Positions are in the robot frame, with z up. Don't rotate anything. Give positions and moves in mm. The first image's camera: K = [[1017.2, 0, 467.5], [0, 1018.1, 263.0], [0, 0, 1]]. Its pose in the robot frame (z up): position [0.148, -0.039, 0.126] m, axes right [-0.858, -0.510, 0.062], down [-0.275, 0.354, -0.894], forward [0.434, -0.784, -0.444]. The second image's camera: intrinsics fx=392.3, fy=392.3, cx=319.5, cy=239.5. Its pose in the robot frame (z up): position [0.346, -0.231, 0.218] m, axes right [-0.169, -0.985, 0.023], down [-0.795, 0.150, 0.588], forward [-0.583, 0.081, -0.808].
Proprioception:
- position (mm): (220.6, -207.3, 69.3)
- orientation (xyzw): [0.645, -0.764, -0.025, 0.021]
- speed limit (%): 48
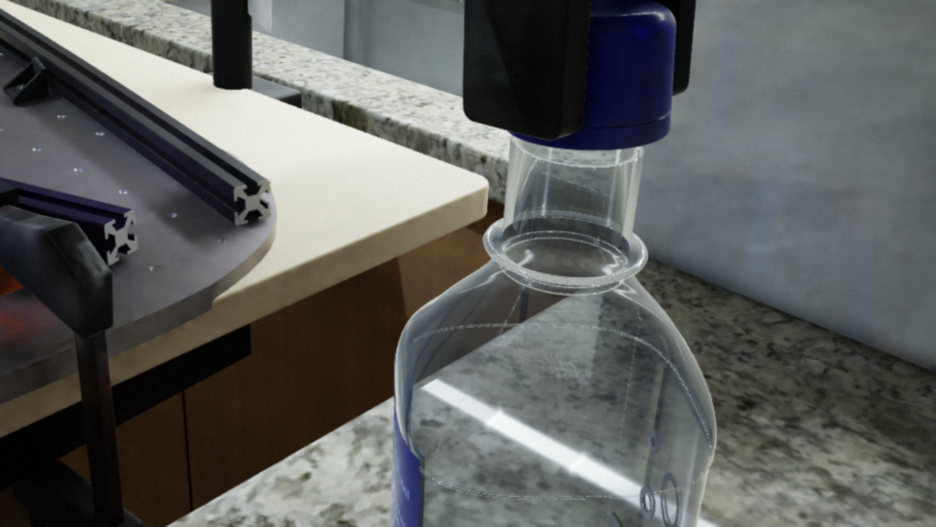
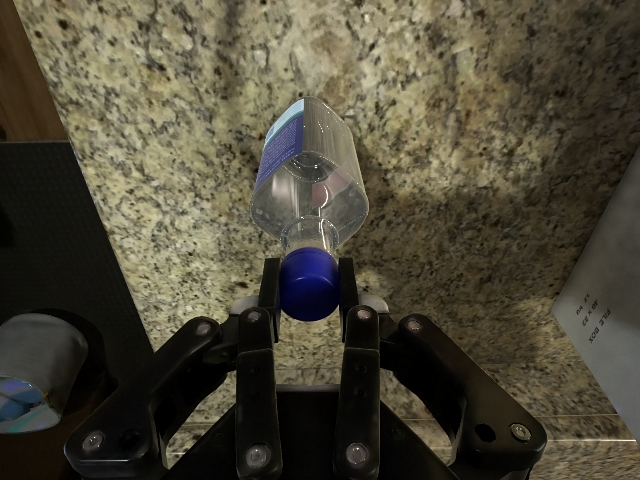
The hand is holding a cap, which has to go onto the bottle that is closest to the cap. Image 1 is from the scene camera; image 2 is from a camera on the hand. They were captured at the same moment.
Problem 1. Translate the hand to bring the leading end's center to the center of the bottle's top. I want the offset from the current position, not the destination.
(1.8, -0.8, -4.2)
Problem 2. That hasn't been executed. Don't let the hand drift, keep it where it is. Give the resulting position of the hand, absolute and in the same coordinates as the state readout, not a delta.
(220.6, -207.3, 69.3)
